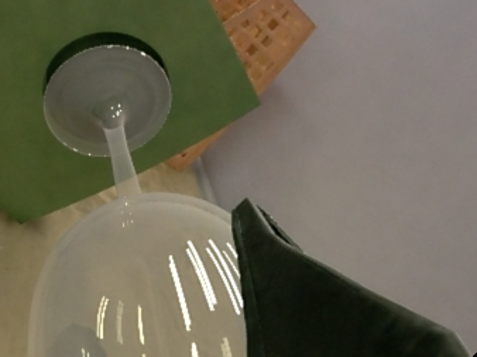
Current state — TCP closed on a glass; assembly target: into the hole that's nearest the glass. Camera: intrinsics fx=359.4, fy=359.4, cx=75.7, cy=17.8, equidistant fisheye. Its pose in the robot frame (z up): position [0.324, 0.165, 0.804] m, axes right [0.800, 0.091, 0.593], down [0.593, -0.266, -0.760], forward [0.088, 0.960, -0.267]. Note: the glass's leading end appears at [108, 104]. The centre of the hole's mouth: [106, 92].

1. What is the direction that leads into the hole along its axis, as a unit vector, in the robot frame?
[-0.07, 1.00, 0.00]
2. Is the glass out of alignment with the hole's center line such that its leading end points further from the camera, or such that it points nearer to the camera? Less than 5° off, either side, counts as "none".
none
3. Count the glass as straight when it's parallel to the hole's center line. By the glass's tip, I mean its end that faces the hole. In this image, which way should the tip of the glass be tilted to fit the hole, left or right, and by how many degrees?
Right, 5 degrees
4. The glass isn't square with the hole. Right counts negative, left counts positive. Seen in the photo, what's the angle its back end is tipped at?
-5°
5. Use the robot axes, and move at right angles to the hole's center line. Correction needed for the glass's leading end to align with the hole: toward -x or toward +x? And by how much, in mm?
-x, 2.9 mm
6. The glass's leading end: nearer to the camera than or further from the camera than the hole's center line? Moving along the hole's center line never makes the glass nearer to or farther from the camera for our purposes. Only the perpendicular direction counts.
Further
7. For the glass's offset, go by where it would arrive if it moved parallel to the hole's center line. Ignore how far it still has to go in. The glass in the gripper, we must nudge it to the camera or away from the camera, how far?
To the camera, 4.0 mm.
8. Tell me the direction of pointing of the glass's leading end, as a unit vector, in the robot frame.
[-0.12, 0.99, -0.06]
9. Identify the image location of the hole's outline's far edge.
[110, 142]
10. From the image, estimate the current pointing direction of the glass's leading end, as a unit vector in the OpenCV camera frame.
[-0.04, -0.29, 0.96]
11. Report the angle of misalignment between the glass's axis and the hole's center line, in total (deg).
5°
